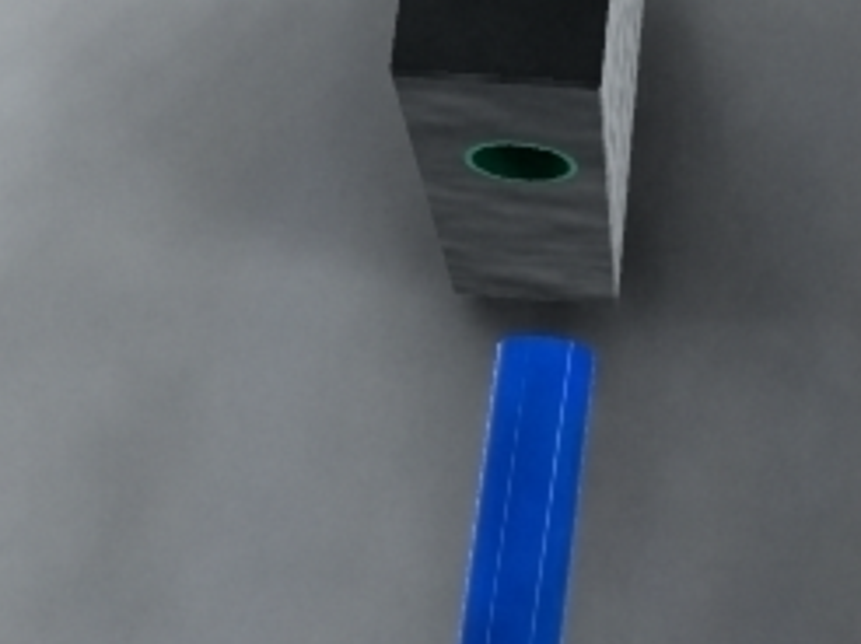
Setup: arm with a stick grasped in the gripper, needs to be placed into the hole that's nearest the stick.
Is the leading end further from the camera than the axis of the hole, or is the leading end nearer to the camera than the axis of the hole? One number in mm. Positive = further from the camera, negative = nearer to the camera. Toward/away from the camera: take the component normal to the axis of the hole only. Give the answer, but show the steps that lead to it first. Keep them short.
Leading end at (546, 350), hole at (520, 163)
Gap along the axis ≈ 20.8 mm
Pushed straight in, it lands at (569, 120)
Its miss has a component of 47.6 px nearer to the camera
Scale that way ≈ 4.12 px/mm
Offset = 47.6 / 4.12 = 11.6 mm
Answer: -11.6

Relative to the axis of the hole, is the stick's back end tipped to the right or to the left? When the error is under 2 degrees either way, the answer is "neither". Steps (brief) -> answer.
Leading end at (546, 350)
20 mm back along its center line: (518, 592)
If it were straight, that would be at (522, 593)
The difference has a component of 4.3 px to the left
At about 12.59 px/mm, that's 4.3 / 12.59 = 0.3 mm
Its back end leans asin(0.3 / 20) = 1° that way, so its leading end points to the right
Answer: neither
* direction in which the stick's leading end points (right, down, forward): [0.13, -0.91, 0.40]
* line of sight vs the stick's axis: 74 degrees
